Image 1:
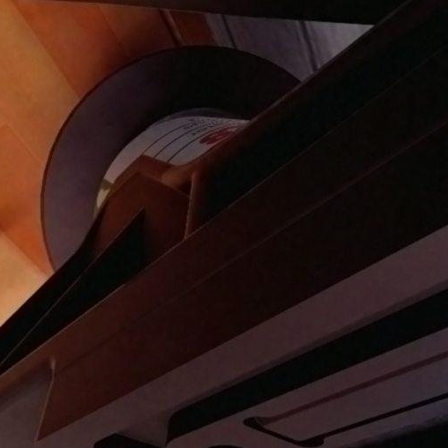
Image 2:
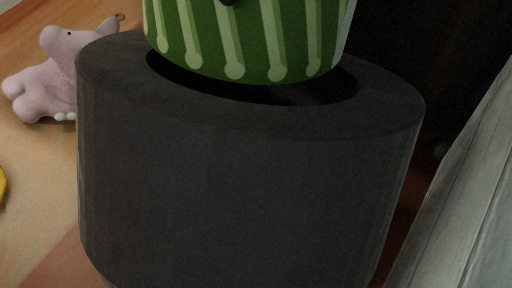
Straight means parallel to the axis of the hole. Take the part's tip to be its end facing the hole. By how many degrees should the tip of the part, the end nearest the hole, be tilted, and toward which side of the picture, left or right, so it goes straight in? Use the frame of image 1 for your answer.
13° to the right
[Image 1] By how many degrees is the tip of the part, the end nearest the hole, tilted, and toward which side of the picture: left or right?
13° to the left
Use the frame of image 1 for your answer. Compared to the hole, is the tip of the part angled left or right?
Left.
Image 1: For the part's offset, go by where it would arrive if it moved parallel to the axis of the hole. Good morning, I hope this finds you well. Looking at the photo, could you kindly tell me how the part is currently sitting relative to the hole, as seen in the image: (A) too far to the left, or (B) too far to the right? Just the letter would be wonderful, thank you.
A
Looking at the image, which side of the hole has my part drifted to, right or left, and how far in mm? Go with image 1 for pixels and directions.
Left, 6.7 mm
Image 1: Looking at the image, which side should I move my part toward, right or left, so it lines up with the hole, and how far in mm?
Right, 6.7 mm
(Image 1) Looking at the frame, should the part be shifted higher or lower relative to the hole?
Higher
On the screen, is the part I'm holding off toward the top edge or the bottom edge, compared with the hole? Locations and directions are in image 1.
bottom
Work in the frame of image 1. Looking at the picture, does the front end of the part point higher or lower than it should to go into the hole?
higher
